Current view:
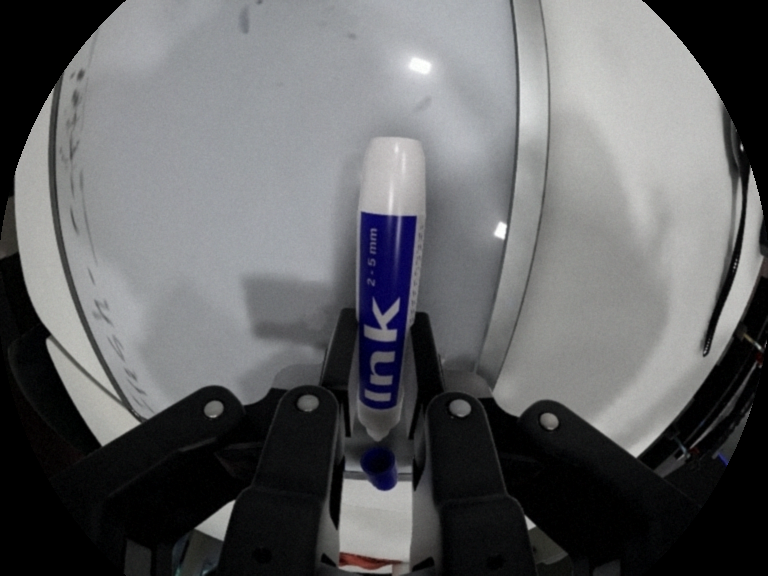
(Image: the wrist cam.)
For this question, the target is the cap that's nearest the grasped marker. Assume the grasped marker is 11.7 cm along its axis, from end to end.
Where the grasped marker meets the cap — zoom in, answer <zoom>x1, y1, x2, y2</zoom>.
<zoom>320, 370, 440, 490</zoom>
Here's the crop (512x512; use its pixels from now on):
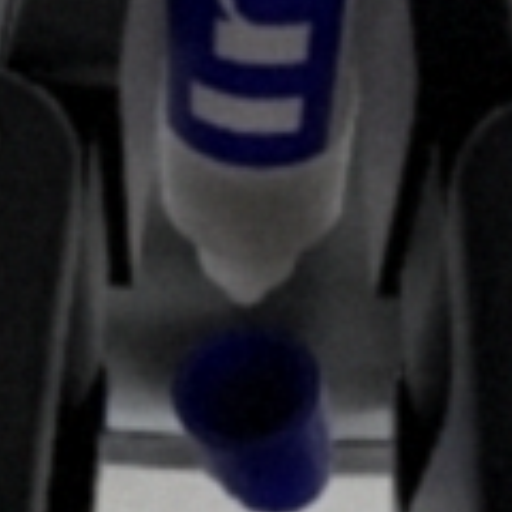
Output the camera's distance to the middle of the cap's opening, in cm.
14.7 cm
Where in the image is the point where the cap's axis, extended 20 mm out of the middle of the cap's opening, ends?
[214, 302]
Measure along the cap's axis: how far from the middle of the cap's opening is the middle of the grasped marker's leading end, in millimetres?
21 mm
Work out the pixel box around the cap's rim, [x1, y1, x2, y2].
[185, 337, 307, 438]
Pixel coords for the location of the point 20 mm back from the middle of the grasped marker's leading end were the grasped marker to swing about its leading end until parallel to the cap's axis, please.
[210, 178]
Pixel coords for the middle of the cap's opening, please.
[245, 387]
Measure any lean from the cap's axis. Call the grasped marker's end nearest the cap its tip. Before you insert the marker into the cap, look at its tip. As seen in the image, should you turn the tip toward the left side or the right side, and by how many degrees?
The right side, 11 degrees
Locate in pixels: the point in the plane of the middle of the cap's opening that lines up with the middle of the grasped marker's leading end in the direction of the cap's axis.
[275, 382]
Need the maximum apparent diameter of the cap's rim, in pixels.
123
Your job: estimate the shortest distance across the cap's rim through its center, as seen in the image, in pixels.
100
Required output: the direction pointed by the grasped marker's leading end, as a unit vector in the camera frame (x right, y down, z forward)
[-0.05, 0.91, 0.42]
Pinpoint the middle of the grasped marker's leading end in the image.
[245, 290]
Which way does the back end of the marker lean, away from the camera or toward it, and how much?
Toward the camera, 4 degrees.
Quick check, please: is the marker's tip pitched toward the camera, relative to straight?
No
